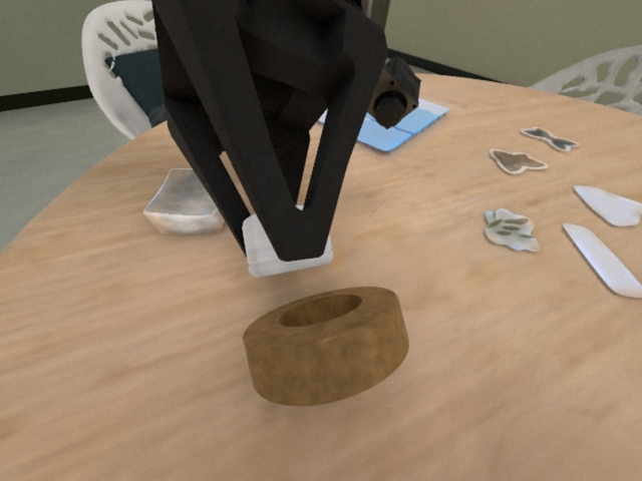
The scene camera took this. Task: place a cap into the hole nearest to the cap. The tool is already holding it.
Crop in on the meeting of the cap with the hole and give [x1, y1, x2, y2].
[130, 160, 390, 420]
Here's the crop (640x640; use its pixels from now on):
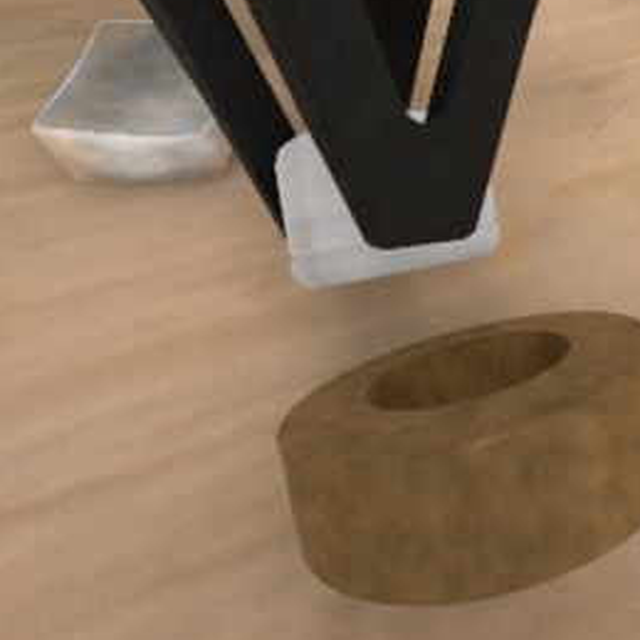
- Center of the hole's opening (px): [468, 364]
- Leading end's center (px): [402, 270]
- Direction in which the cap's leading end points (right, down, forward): [0.18, 0.98, -0.09]
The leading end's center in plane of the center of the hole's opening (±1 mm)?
No
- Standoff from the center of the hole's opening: 18.1 mm
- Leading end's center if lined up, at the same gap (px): [442, 258]
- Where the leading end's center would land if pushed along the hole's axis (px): [429, 383]
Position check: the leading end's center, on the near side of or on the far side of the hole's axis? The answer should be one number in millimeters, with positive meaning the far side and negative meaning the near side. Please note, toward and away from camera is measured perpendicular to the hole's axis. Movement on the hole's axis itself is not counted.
-4.3
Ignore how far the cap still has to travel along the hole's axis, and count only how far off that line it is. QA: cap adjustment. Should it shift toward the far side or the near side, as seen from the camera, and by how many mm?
Far side, 4.3 mm
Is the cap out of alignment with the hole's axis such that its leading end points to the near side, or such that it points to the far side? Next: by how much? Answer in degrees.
Near side, 2.3 degrees
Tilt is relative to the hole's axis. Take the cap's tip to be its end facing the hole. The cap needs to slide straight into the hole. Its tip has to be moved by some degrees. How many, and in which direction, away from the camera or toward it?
2.3 degrees, away from the camera.
